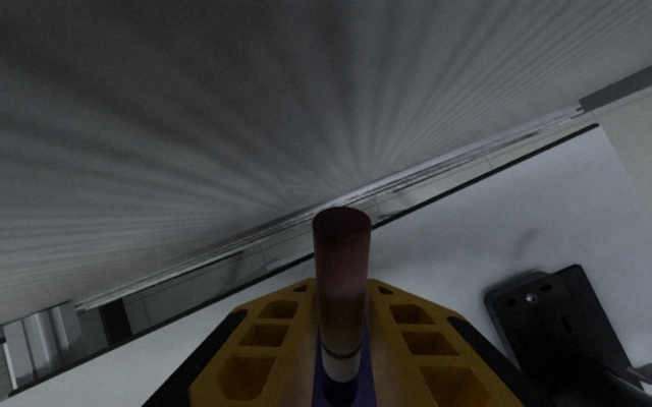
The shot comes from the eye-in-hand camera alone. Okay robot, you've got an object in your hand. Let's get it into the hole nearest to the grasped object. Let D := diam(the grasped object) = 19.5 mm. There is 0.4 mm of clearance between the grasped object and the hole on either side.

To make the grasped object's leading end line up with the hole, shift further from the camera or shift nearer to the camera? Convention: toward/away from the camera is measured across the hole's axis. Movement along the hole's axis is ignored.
Nearer
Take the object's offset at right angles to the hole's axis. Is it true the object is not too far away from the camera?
No
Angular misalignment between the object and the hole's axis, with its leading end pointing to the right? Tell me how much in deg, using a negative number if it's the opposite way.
4
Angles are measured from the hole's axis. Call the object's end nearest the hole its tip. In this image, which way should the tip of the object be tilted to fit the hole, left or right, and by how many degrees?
Left, 4 degrees
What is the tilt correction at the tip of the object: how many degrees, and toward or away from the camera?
2° toward the camera
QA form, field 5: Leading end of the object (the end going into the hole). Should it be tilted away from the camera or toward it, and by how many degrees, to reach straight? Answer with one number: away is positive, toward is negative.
-2°
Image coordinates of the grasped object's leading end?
(341, 359)
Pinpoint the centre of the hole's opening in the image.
(339, 383)
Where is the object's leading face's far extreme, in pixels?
(344, 340)
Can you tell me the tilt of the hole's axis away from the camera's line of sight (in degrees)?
22 degrees
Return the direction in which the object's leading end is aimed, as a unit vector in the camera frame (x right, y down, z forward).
[0.03, 0.89, 0.46]
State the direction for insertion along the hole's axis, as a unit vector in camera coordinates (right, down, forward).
[-0.05, 0.90, 0.44]
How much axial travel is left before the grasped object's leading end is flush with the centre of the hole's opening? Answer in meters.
0.0205 m
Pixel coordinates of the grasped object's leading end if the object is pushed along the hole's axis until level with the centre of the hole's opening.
(338, 379)
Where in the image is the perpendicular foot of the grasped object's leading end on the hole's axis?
(342, 364)
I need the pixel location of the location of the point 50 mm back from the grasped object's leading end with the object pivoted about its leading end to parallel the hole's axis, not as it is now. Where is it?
(351, 295)
